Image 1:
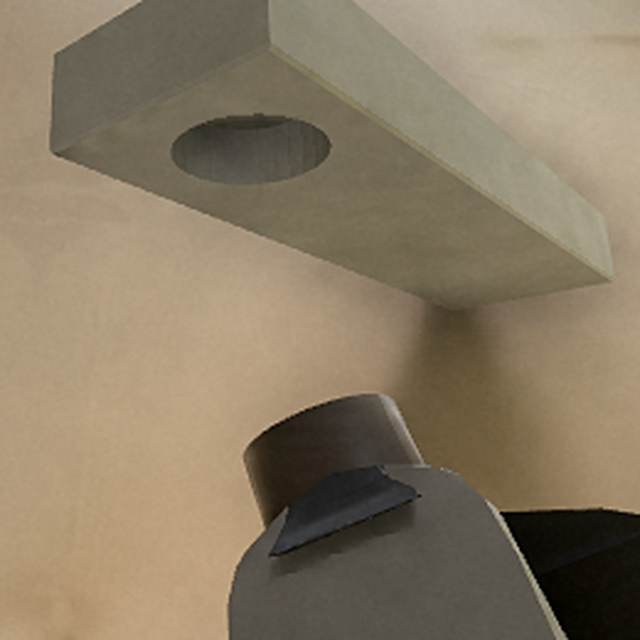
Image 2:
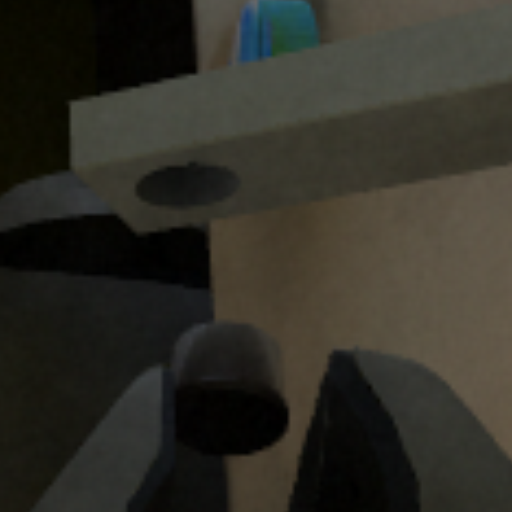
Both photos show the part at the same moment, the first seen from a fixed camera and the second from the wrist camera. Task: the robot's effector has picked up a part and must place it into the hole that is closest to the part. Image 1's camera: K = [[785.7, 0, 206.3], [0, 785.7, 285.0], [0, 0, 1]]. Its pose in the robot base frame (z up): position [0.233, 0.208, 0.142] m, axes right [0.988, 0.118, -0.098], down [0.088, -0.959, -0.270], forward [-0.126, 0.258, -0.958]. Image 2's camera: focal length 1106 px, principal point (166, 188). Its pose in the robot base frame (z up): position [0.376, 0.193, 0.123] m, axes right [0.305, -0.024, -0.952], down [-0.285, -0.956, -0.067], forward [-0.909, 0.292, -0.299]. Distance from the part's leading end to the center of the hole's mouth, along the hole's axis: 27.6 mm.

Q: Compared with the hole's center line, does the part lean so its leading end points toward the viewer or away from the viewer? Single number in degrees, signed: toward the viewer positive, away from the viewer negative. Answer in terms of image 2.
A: -21.7
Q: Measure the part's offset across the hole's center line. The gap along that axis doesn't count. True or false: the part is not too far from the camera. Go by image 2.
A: True
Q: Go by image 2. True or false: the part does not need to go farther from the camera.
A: False
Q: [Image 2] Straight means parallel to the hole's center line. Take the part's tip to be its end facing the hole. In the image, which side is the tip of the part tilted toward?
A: Right
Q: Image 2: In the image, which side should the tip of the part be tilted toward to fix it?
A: Left
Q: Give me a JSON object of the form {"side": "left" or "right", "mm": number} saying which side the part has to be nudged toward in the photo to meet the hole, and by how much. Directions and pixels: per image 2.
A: {"side": "left", "mm": 4}
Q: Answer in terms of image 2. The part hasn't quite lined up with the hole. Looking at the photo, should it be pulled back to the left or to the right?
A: It should be pulled back to the left.
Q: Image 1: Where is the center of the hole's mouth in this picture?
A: (250, 152)
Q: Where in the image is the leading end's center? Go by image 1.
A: (318, 433)
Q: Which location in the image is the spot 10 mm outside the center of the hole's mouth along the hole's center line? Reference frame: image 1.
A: (253, 247)
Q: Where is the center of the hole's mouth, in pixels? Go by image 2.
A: (187, 186)
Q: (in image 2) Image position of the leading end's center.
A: (227, 355)
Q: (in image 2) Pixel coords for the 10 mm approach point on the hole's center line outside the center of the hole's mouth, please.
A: (192, 248)
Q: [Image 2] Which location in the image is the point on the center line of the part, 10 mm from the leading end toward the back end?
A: (225, 417)
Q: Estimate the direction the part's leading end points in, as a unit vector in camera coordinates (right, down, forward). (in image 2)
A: [0.07, -0.70, 0.71]
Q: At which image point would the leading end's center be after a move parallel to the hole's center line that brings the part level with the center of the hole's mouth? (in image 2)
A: (211, 172)
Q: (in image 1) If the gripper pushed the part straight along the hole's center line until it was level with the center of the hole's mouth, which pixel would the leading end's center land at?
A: (304, 157)
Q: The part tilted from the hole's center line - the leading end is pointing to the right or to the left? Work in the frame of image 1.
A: left
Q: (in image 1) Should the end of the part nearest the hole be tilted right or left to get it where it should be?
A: right
